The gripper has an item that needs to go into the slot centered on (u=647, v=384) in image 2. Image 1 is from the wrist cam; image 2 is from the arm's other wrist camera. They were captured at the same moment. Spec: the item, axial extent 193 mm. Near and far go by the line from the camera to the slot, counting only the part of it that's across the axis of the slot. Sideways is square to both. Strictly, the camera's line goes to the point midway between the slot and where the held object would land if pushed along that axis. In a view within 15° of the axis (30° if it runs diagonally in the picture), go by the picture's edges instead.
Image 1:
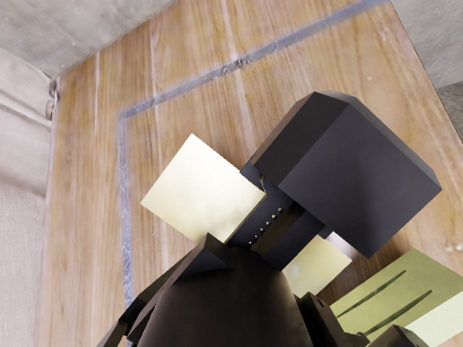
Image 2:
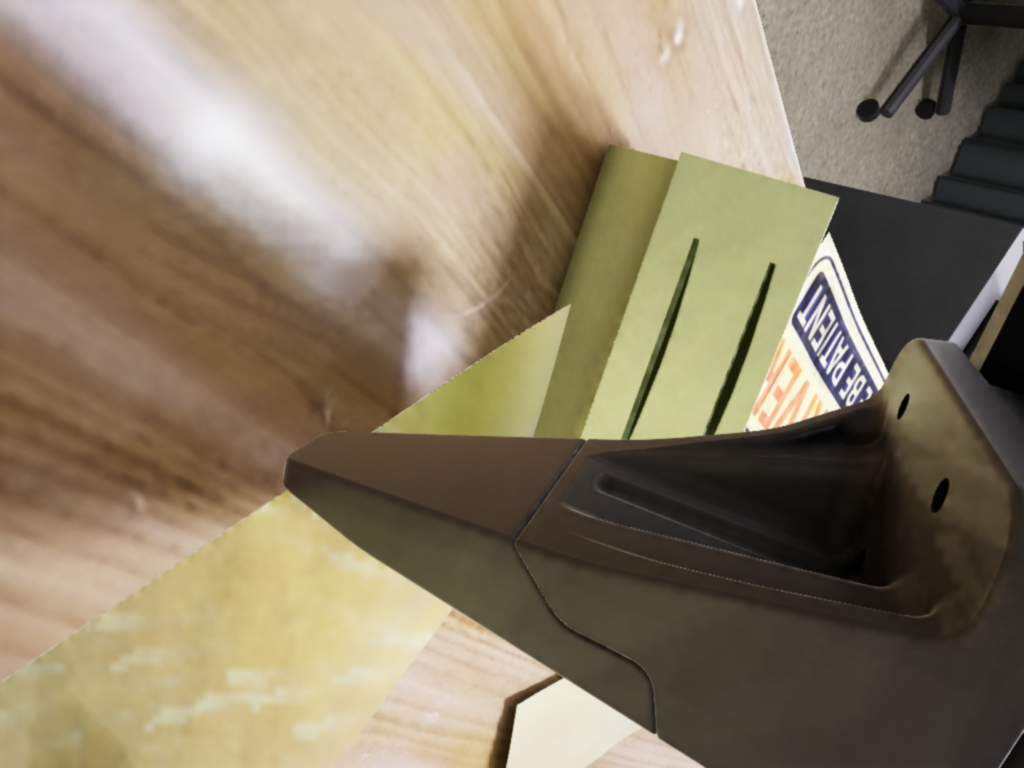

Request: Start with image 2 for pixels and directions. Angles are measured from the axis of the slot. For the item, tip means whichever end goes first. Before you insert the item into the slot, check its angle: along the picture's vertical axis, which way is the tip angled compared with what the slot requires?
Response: Up
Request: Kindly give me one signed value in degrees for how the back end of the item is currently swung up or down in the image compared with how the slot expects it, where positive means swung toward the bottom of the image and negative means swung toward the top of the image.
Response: +8°
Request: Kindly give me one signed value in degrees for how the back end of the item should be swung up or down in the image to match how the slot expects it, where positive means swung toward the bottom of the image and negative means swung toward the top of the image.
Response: -8°
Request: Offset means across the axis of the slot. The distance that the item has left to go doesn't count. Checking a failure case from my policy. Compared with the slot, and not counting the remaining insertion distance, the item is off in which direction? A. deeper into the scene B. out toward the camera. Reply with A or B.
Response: A
